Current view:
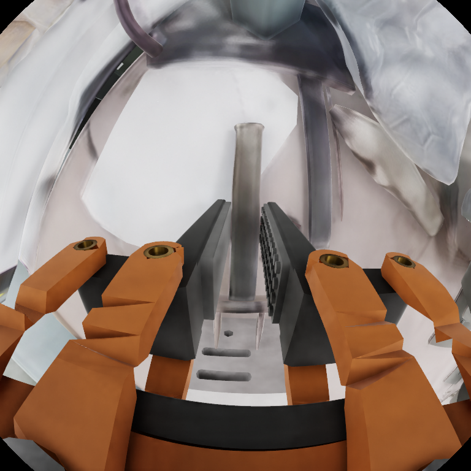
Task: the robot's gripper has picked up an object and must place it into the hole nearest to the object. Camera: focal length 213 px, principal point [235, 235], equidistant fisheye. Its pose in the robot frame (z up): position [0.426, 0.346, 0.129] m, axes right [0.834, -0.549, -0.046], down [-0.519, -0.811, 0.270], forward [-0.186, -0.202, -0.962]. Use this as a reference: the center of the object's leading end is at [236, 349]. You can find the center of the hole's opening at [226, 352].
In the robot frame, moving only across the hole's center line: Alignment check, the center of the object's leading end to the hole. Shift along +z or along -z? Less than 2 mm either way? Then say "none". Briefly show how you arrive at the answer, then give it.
Move right ≈ -6.1 mm, along [0.82, -0.57, -0.05]
Move farther from the camera ≈ 0.7 mm, along [-0.04, 0.03, -1.00]
z: -6.1 × -0.05 + 0.7 × -1.0 = -0.4 mm
Answer: none
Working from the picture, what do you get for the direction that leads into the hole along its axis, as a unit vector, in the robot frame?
[-0.57, -0.82, 0.00]
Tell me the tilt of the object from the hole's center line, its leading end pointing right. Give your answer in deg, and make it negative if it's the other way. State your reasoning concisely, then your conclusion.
Leading end at [236, 349]
50 mm back along its center line: [240, 269]
If it were straight, that would be at [239, 276]
The difference has a component of 2.4 px right
At about 1.97 px/mm, that's 2.4 / 1.97 = 1.2 mm
Its rear end leans asin(1.2 / 50) = 1° that way, so its leading end points left
Answer: -1
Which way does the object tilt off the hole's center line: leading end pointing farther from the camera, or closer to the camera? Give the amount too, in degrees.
14° closer
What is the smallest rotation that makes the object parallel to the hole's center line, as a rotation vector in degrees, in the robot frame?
[11, -8, 1]
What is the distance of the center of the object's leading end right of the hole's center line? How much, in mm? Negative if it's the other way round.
6.1
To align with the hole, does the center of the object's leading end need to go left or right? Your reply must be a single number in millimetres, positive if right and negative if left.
-6.1
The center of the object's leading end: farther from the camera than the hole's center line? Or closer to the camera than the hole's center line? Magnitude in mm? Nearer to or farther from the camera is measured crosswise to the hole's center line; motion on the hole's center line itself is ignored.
0.7 mm closer
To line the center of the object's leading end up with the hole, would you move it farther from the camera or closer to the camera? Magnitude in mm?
0.7 mm farther
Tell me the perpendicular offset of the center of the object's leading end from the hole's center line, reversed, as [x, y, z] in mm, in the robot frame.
[-5.1, 3.5, -0.4]
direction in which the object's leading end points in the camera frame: [-0.04, 1.00, 0.03]
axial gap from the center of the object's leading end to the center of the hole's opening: 4.0 mm
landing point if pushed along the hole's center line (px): [236, 353]
